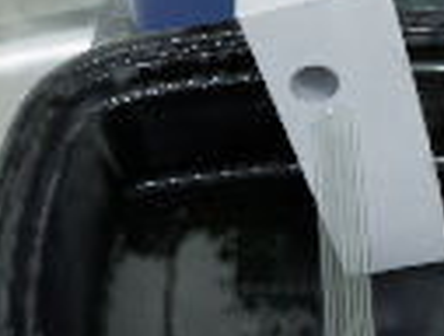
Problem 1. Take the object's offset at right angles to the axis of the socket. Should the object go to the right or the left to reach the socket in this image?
The left

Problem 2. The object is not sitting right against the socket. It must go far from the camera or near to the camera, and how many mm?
Near to the camera, by 2 mm.
